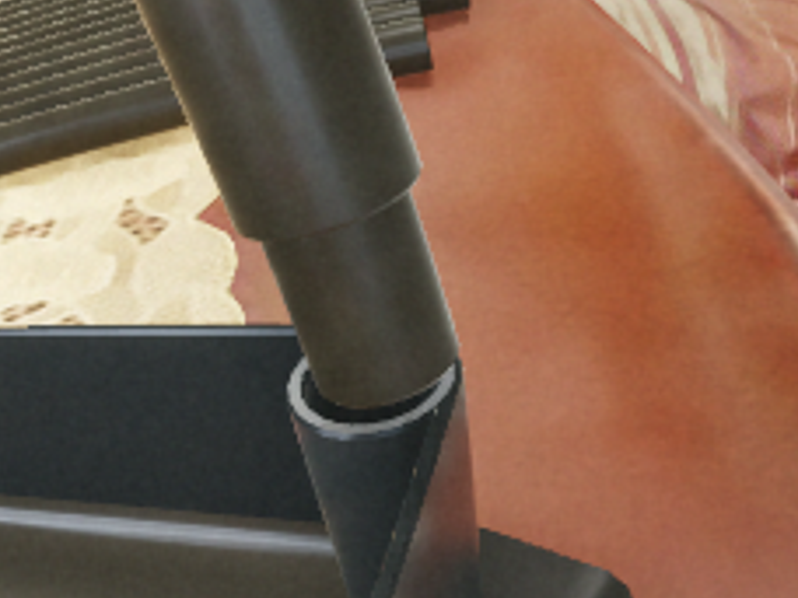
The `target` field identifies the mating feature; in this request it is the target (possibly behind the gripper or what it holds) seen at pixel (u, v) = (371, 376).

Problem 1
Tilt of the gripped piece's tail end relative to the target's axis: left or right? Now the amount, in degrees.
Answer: left, 6°
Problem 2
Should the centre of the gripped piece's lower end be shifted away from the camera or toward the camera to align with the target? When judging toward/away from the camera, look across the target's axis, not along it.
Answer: away
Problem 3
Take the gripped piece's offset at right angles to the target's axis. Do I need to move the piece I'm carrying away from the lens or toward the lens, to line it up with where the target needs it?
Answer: I need to move it away from the lens.
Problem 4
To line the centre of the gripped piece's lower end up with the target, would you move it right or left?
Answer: left
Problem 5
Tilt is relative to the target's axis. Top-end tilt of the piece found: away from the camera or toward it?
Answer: The top end is tilted 10° away from the camera.
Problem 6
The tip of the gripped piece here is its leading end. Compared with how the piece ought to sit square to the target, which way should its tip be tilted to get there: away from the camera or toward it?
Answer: Away from the camera
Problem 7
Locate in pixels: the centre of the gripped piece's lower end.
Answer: (389,369)
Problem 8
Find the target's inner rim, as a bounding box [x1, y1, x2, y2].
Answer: [304, 335, 438, 422]
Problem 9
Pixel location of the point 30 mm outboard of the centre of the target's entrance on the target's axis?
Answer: (302,105)
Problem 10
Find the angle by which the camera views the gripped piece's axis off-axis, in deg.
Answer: 63°
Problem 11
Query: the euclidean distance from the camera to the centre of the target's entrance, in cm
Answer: 11.1 cm
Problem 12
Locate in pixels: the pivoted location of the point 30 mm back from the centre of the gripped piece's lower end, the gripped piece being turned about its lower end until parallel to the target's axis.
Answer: (314,61)
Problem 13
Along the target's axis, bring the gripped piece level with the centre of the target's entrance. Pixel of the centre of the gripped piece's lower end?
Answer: (401,427)
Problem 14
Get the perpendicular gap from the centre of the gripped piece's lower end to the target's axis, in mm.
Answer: 9 mm
